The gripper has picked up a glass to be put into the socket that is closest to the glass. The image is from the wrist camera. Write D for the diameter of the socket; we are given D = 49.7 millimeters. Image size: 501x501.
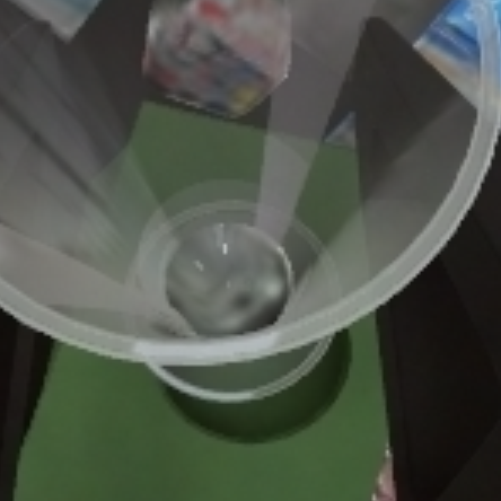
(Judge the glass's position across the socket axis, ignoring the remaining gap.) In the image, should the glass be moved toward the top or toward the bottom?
Bottom

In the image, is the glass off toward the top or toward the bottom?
Top

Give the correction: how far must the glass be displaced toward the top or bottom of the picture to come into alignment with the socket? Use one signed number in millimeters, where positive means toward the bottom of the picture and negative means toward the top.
+12.4 mm

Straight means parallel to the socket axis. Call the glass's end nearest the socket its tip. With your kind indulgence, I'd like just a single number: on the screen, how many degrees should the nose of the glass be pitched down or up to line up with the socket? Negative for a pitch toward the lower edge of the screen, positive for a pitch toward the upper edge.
+4°

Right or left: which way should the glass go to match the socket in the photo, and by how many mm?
Right, 4.9 mm

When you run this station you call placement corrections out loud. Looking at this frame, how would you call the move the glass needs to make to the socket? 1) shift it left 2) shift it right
2
